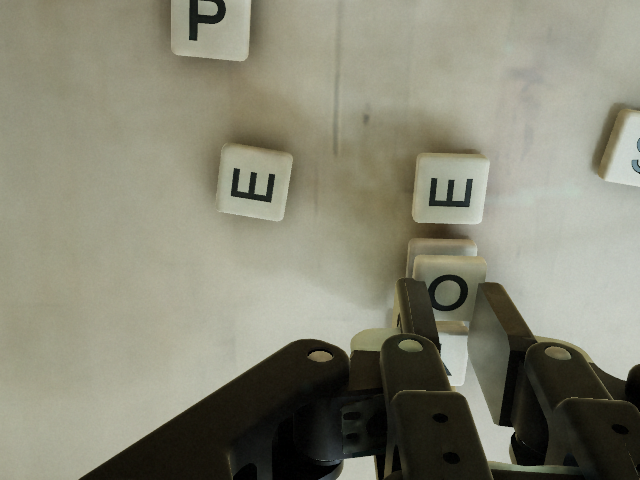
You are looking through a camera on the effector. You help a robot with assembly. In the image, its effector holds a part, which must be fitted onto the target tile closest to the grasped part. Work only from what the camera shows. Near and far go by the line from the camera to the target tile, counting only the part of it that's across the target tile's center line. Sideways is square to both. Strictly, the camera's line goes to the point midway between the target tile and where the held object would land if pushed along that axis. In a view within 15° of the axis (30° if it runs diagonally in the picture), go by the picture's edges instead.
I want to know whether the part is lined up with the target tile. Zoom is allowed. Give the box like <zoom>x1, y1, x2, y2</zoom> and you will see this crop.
<zoom>380, 220, 500, 340</zoom>
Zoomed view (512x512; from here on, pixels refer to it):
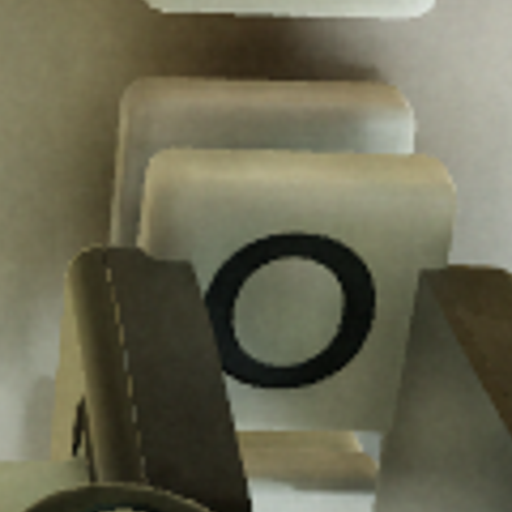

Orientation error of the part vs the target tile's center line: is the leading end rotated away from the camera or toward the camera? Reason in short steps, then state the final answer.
If it were straight, the part would be seen about 29° from end-on
It's seen about 34° from end-on
Its back end leans 34 - 29 = 5° away from the camera, so its leading end points toward the camera
Answer: Toward

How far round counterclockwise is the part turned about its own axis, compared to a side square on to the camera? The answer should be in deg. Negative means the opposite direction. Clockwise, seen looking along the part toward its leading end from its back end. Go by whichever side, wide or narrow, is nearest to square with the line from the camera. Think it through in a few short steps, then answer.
Across its leading end, its midline runs from (133, 273) to (427, 281)
Square to the camera, that would run from (138, 320) to (424, 233)
So it's rolled about 22° clockwise
Answer: -22

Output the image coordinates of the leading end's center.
(280, 277)

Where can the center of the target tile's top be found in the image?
(262, 235)

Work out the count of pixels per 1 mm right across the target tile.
15.2

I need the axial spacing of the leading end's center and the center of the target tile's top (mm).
6.2 mm

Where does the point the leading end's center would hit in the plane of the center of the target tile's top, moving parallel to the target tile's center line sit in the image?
(263, 234)

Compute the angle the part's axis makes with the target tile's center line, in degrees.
5°
